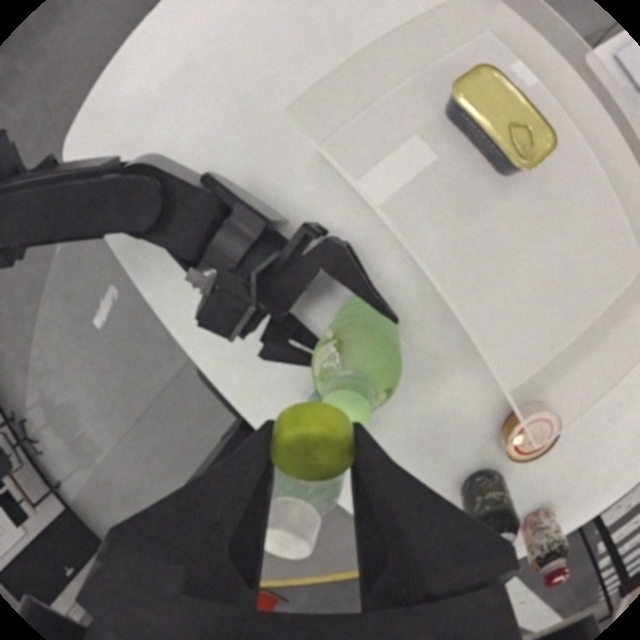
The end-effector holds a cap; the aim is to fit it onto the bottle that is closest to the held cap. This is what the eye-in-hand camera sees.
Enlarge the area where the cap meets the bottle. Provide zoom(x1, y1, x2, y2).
zoom(240, 300, 460, 520)
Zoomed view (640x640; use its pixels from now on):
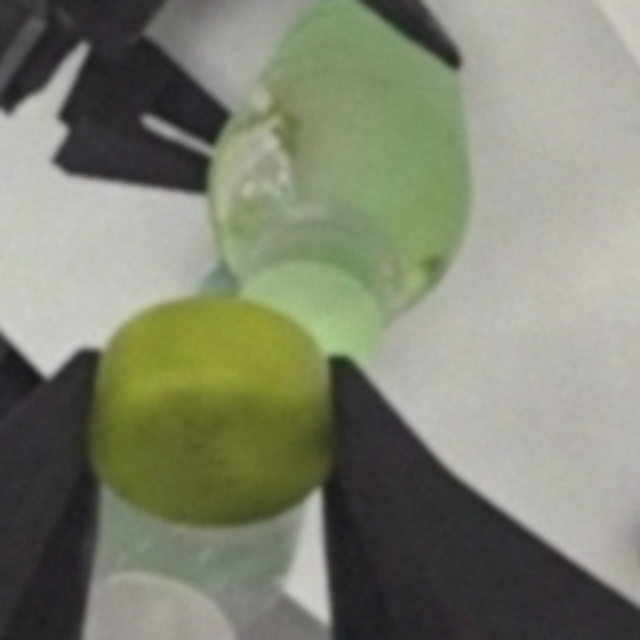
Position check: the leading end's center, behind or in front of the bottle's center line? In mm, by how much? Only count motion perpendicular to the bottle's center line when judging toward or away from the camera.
in front, 11.3 mm
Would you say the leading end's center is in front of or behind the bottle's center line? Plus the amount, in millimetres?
in front, 11.3 mm
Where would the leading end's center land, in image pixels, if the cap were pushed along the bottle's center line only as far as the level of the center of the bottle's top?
(263, 254)
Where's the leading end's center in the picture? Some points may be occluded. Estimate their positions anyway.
(213, 384)
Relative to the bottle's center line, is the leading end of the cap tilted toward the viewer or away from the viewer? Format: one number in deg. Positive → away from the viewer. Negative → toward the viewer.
-4
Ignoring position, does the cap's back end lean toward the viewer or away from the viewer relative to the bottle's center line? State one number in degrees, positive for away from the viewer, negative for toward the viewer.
+4
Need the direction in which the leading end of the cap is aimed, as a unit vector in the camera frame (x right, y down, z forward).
[0.02, -0.38, 0.92]
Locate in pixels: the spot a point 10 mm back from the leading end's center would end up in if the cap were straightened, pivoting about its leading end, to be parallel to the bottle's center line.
(194, 432)
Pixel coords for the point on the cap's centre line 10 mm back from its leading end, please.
(210, 440)
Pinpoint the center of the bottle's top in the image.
(307, 325)
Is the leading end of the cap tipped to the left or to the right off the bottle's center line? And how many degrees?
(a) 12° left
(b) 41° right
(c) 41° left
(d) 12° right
a
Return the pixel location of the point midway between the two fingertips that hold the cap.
(213, 386)
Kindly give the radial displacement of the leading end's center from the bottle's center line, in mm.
15.6 mm
